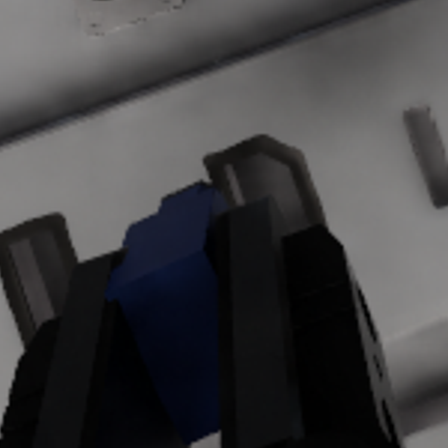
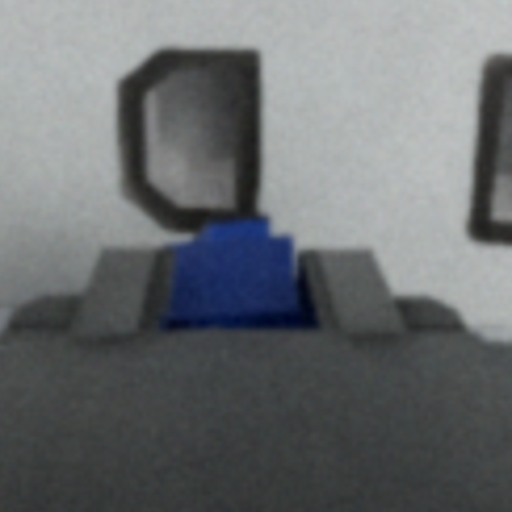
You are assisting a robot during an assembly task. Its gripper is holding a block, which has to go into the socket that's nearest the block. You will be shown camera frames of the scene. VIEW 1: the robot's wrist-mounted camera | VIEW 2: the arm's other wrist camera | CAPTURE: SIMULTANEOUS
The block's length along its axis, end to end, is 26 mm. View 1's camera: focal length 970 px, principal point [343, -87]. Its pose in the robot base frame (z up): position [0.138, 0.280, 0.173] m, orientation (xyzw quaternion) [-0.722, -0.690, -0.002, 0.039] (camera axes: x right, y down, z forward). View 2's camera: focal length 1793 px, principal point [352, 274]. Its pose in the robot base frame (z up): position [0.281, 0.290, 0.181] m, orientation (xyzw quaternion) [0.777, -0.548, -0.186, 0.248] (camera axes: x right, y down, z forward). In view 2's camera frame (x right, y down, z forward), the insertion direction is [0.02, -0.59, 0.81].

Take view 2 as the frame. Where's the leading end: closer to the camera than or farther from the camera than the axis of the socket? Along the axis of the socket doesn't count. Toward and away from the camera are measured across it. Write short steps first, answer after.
View 2: leading end at [236, 290], socket at [190, 142]
View 1: leading end at [213, 236], socket at [271, 211]
Let g be the gap along the axis, d the offset away from view 2's camera, and s the offset to the right in view 2
s ≈ 6.9 mm
In view 2 it looks 14.1 mm out along the axis: 0.54 g + 0.84 d - 0.03 s = 14.1
In view 1 it looks 3.7 mm out along the axis: 0.24 g - 0.93 d + 0.28 s = 3.7
Solving: g = 21.0 mm, d = 3.5 mm
Answer: farther
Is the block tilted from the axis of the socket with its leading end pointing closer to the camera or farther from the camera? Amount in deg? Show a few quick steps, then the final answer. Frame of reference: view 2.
If it were straight, the block would be seen about 37° from end-on
It's seen about 26° from end-on
Its tail end leans 37 - 26 = 11° closer to the camera, so its leading end points farther from the camera
Answer: 11 deg farther
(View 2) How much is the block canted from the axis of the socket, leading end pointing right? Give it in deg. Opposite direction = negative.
-3
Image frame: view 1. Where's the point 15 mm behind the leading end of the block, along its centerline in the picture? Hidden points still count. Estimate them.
[203, 294]
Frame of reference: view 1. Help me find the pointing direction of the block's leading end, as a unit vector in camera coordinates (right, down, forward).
[-0.05, -0.15, 0.99]
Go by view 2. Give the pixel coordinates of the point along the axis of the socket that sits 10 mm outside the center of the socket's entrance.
[181, 192]
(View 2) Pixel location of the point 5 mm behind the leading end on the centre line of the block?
[236, 312]
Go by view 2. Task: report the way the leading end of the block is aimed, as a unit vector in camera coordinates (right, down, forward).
[-0.06, -0.43, 0.90]
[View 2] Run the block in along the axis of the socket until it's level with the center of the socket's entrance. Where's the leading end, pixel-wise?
[249, 178]
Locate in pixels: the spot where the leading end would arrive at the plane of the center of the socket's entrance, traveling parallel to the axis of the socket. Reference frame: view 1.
[223, 199]
